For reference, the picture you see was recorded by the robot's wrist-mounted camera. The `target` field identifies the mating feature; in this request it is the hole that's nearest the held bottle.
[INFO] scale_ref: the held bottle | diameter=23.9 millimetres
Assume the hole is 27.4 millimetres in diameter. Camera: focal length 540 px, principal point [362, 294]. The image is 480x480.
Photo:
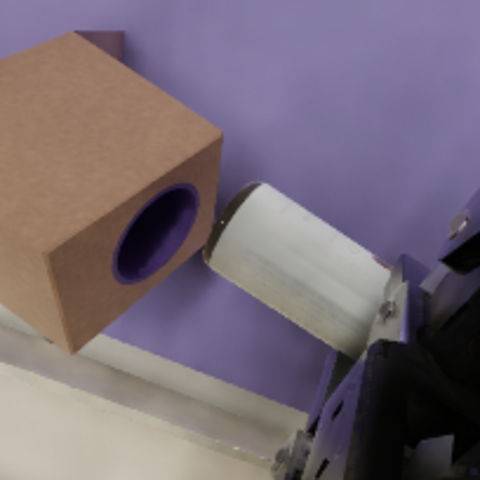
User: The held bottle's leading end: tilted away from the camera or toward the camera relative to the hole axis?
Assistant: Toward
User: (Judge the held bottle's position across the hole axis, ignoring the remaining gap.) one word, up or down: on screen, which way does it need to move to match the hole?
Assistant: down
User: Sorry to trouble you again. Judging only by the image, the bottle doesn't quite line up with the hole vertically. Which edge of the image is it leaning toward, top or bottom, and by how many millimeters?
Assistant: Top, 13 mm
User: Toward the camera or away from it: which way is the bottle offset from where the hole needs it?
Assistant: Toward
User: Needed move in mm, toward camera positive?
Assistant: -8 mm
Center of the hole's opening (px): [158, 234]
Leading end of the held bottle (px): [229, 219]
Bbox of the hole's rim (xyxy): [116, 188, 195, 279]
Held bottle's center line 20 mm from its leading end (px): [300, 266]
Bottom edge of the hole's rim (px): [125, 279]
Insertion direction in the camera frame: [-0.82, -0.56, 0.09]
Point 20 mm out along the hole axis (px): [221, 278]
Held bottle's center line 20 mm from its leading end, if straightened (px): [297, 266]
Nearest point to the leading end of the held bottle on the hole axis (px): [208, 269]
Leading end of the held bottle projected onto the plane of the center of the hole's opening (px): [176, 183]
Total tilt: 8°
